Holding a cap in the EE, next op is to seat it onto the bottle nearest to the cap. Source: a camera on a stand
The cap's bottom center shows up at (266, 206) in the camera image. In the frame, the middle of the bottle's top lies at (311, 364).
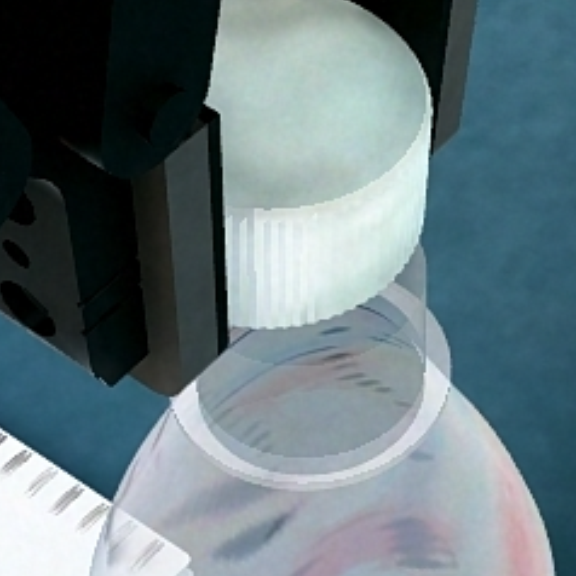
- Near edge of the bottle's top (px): (321, 480)
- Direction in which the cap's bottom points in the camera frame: [-0.19, 0.62, 0.76]

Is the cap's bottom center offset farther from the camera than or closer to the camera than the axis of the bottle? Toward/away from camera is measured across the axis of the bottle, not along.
Farther

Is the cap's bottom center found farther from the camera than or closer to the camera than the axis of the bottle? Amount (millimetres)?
Farther, 3 mm

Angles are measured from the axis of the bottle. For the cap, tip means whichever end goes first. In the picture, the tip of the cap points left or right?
left

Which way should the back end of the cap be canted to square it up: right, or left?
It should be canted left.
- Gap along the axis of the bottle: 24 mm

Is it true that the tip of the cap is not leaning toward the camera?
Yes
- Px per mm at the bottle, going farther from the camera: 6.8
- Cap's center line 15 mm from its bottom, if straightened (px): (257, 101)
